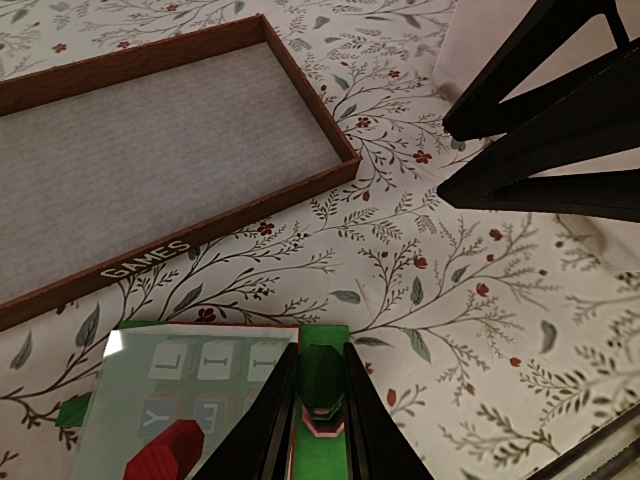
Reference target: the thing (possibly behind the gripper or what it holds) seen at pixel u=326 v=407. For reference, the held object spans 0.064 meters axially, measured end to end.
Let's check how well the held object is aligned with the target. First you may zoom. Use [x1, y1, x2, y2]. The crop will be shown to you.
[230, 260, 450, 480]
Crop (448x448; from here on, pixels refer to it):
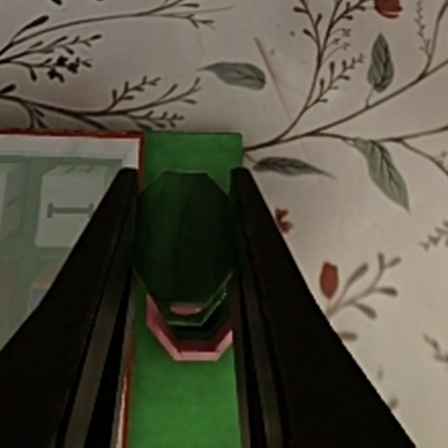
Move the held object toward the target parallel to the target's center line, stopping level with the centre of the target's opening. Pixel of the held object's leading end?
(184, 260)
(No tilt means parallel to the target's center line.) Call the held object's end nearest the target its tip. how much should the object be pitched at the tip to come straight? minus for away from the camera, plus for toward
+25.4°
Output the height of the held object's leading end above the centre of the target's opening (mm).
14.1 mm
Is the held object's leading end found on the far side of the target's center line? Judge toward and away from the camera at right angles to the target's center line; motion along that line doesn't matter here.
no
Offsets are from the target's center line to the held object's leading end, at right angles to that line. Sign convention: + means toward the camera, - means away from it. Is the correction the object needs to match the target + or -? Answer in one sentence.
The correction is -.
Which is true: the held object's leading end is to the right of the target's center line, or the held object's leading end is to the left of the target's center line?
left
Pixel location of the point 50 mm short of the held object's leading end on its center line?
(183, 244)
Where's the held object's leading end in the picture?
(186, 277)
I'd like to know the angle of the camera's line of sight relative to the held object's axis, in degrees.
6.8°
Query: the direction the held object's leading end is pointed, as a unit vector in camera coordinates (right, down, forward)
[0.02, 0.69, 0.73]
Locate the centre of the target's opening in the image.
(196, 300)
